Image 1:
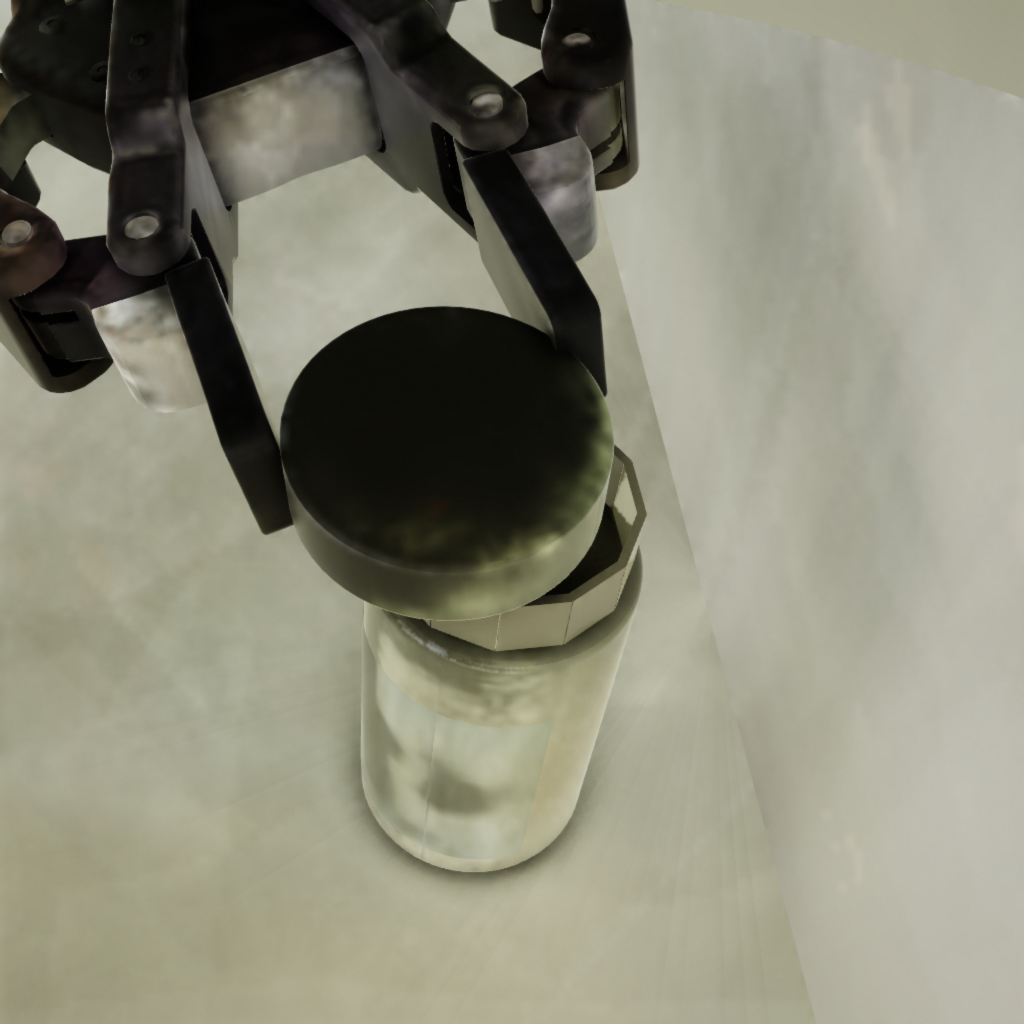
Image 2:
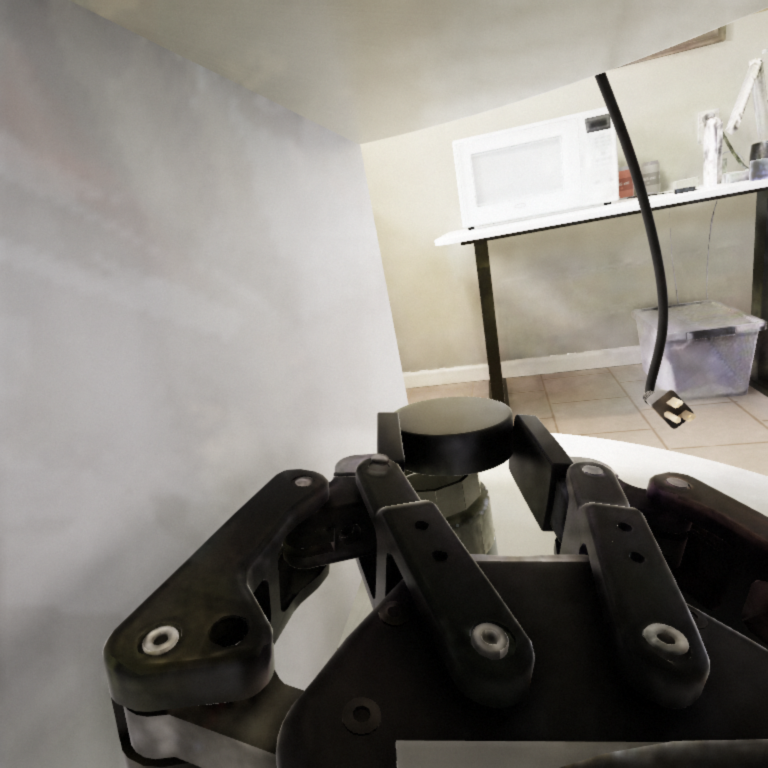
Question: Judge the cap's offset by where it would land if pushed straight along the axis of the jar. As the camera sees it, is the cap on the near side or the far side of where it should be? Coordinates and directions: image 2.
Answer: the near side

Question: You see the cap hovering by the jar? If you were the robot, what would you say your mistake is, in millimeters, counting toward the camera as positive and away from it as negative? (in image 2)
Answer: +0.8 mm

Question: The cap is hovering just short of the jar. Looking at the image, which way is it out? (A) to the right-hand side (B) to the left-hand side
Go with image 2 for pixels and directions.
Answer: A

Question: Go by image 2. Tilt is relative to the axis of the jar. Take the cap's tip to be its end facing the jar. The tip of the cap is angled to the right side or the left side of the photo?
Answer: It is angled to the left side.

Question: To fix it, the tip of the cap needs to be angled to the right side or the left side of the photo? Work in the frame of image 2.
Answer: It needs to be angled to the right side.

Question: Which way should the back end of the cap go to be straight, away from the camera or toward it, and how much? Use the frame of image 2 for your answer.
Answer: Toward the camera, 3 degrees.
